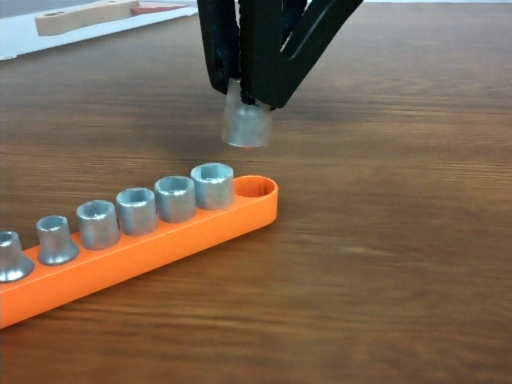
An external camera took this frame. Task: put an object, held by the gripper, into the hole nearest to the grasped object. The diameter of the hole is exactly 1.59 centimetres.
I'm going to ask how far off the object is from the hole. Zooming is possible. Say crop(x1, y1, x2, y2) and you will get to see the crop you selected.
crop(160, 90, 310, 240)
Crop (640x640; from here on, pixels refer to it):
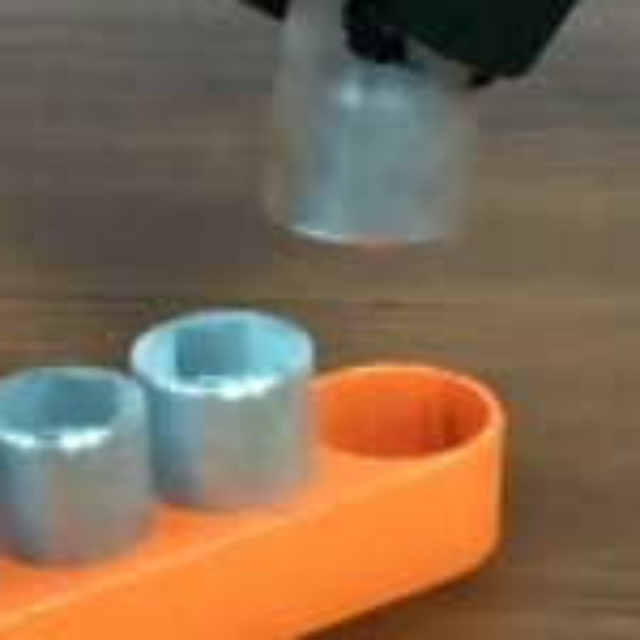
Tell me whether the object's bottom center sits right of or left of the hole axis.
Left
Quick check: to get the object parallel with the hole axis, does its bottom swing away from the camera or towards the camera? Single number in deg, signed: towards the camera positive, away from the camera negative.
-11
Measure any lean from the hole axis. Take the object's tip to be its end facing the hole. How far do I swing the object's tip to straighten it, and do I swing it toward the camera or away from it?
11°, away from the camera
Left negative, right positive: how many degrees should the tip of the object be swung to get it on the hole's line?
8°
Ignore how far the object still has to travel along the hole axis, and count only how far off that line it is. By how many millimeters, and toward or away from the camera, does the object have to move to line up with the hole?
2.4 mm away from the camera.
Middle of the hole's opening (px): (394, 411)
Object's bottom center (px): (361, 225)
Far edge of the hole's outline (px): (393, 368)
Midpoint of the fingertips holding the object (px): (368, 37)
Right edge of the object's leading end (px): (460, 238)
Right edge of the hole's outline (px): (491, 410)
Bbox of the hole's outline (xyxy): [298, 368, 490, 458]
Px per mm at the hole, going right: 12.0
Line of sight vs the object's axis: 79°
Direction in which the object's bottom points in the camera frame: [-0.14, 0.95, 0.29]
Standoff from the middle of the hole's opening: 17.9 mm
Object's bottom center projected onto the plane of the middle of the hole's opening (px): (365, 426)
